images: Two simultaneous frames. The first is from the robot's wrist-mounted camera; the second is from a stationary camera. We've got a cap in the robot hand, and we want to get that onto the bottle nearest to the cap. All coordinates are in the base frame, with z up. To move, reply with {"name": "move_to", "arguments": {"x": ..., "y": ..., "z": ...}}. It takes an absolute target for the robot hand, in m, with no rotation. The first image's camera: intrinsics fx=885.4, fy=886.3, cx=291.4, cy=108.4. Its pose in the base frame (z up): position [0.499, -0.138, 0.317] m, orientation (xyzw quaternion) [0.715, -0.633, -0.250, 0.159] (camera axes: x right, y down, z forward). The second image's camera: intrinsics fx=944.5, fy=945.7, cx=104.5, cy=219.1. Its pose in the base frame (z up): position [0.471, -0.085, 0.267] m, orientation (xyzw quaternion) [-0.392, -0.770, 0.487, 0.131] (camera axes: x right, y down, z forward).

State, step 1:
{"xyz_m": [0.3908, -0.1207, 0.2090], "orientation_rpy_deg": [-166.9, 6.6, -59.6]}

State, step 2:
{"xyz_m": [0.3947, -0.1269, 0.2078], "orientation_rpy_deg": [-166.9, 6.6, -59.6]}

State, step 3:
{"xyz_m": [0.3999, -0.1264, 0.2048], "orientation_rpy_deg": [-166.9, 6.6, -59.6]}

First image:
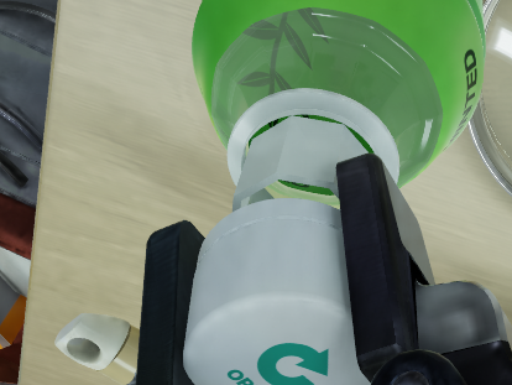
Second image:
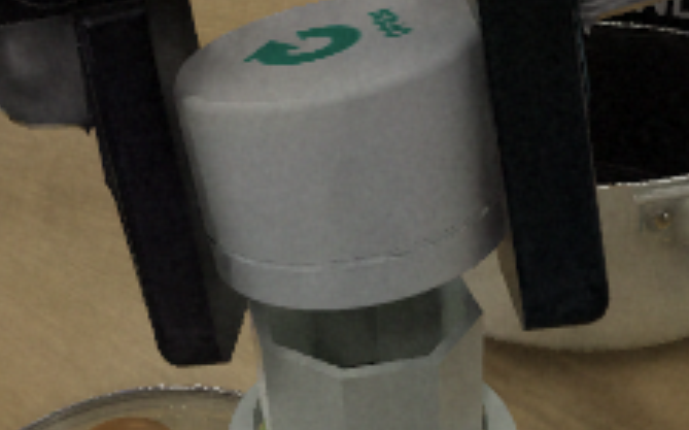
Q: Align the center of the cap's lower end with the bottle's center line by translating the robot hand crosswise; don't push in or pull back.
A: {"name": "move_to", "arguments": {"x": 0.4002, "y": -0.1264, "z": 0.2048}}
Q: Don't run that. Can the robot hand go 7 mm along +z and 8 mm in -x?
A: {"name": "move_to", "arguments": {"x": 0.3919, "y": -0.1264, "z": 0.2118}}
